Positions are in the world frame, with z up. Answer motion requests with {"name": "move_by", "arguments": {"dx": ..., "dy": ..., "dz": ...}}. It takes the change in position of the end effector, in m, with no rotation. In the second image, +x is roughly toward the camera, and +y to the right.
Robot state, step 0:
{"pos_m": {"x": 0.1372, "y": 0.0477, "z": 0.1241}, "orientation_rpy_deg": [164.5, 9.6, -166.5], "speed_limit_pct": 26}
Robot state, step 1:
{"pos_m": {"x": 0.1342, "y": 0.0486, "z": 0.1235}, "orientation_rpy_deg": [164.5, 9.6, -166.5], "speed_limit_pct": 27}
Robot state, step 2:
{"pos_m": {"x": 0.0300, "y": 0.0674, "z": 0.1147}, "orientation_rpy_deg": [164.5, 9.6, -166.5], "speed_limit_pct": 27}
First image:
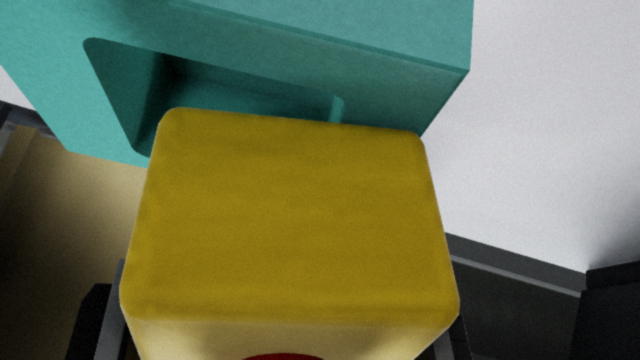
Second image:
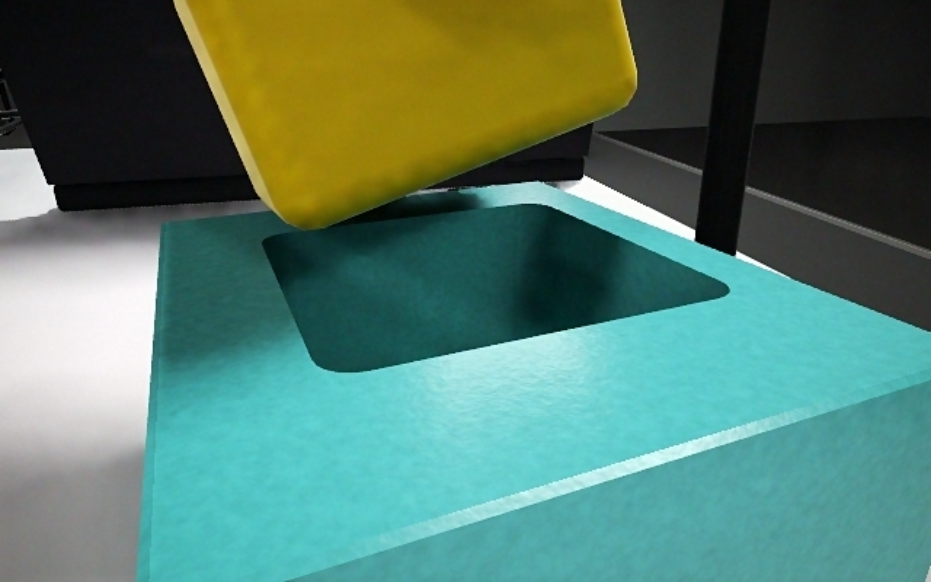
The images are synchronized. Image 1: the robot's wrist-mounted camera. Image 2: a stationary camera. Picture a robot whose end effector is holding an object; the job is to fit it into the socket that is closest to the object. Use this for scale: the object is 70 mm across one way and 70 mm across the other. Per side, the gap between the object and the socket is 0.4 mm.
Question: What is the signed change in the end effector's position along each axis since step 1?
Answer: {"x": -0.1042, "y": 0.0188, "z": -0.0088}
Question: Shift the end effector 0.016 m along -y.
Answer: {"name": "move_by", "arguments": {"dx": 0.0000, "dy": -0.0160, "dz": 0.0000}}
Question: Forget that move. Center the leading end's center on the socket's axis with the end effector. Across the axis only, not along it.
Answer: {"name": "move_by", "arguments": {"dx": 0.0231, "dy": 0.0053, "dz": 0.0000}}
